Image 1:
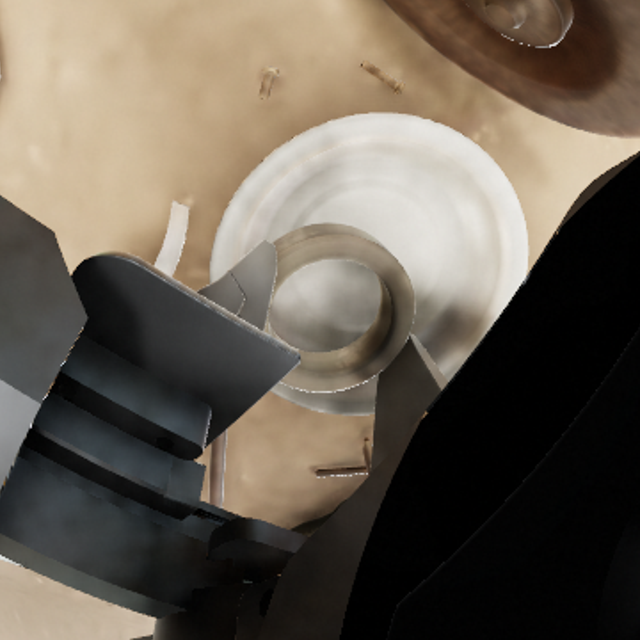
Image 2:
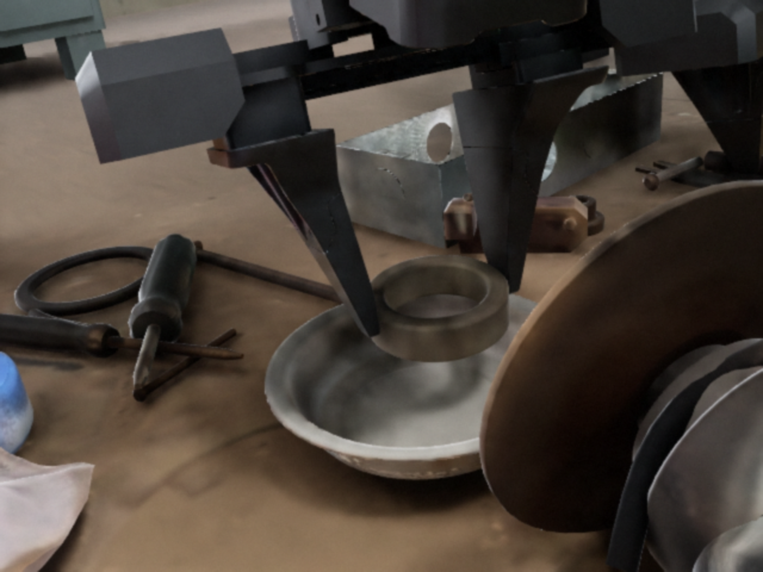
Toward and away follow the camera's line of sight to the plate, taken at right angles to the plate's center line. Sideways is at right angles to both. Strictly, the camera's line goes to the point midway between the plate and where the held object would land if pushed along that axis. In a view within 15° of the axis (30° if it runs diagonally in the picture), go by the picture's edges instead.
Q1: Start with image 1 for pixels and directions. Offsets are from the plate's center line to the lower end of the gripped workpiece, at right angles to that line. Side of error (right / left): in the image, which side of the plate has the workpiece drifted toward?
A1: Left

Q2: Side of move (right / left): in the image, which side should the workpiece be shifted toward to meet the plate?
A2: Right

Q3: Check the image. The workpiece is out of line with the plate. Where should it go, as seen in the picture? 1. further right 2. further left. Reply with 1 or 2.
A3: 1

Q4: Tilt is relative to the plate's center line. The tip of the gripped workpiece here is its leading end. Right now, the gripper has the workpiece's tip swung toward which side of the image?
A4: Left
